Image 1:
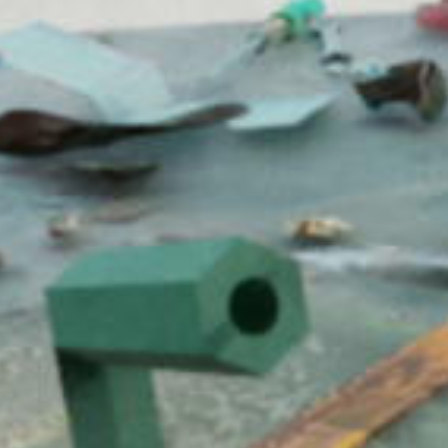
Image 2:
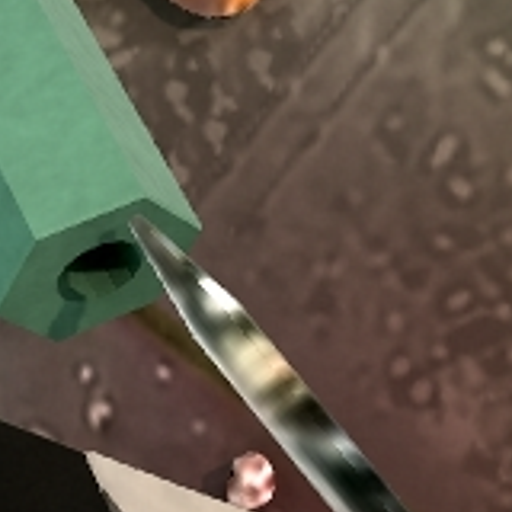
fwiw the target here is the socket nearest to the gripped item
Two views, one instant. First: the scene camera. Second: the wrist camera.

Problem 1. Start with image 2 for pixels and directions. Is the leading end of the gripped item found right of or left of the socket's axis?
Right

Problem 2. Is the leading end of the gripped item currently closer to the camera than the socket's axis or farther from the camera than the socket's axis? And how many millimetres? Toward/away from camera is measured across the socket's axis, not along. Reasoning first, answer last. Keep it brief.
Image 2: leading end at (134, 219), socket at (100, 271)
Image 1: leading end at (298, 253), socket at (254, 306)
Let g be the gap along the axis, d the offset away from image 2's camera, and s the offset to the right in image 2
s ≈ 5.5 mm
In image 2 it looks -3.0 mm out along the axis: 0.85 g + 0.52 d - 0.01 s = -3.0
In image 1 it looks -8.4 mm across the axis (down is positive): 0.99 d + 0.17 s = -8.4
Solving: g = 2.3 mm, d = -9.4 mm
Answer: Closer, 9.4 mm

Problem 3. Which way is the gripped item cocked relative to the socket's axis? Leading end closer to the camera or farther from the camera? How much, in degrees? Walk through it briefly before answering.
If it were straight, the gripped item would be seen about 58° from end-on
It's seen about 64° from end-on
Its tail end leans 64 - 58 = 6° farther from the camera, so its leading end points closer to the camera
Answer: Closer, 6°

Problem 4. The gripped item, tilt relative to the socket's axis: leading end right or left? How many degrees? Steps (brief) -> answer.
Leading end at (134, 219)
30 mm back along its center line: (319, 447)
If it were straight, that would be at (269, 466)
The difference has a component of 53.9 px right
At about 11.1 px/mm, that's 53.9 / 11.1 = 4.9 mm
Its tail end leans asin(4.9 / 30) = 9° that way, so its leading end points left
Answer: Left, 9°
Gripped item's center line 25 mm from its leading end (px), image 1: (411, 267)
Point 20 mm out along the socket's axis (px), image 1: (325, 305)
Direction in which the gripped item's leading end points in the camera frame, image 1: [-0.67, -0.12, 0.73]
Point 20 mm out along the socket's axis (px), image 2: (181, 427)
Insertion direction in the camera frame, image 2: [-0.49, -0.73, 0.48]
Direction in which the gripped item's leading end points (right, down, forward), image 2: [-0.63, -0.69, 0.36]
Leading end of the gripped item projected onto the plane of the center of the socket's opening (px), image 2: (125, 201)
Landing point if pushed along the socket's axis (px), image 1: (290, 254)

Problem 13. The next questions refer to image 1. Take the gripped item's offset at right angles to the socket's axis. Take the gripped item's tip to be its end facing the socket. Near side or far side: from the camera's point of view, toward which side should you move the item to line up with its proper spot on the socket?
Near side

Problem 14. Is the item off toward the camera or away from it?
away
